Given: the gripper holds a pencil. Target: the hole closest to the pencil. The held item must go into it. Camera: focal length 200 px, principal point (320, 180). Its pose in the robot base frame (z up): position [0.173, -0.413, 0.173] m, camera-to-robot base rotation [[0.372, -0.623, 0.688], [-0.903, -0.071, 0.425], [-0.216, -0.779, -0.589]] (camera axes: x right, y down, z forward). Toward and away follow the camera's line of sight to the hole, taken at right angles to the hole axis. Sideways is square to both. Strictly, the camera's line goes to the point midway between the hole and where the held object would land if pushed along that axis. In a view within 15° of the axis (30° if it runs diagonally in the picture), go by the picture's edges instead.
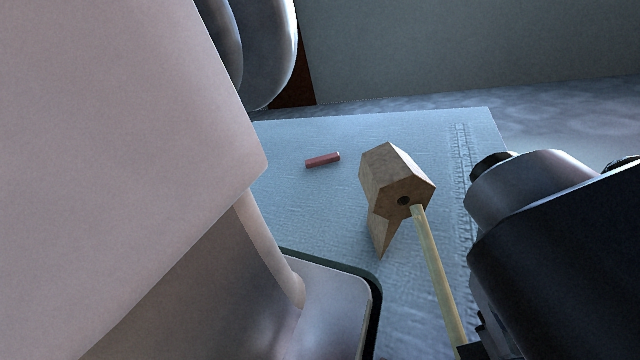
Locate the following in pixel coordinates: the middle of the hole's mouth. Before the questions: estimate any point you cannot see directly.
(403, 200)
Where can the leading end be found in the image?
(415, 206)
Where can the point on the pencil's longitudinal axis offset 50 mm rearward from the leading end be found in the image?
(444, 296)
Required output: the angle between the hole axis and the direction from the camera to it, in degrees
49°
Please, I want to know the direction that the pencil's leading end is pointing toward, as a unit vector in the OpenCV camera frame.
[-0.08, -0.88, 0.46]
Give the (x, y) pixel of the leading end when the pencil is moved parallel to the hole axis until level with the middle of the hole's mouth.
(410, 197)
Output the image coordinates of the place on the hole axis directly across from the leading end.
(408, 209)
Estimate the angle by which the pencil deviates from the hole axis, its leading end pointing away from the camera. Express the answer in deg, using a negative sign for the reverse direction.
-22
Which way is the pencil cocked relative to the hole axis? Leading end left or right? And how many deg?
Right, 14°
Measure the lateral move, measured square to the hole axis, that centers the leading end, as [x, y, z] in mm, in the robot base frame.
[-2.0, 3.9, -1.6]
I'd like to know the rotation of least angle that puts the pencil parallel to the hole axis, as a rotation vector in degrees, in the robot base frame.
[-11, 23, 5]
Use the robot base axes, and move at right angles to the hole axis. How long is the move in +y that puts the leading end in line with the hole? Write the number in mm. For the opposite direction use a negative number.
3.9
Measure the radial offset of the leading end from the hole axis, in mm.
4.7 mm
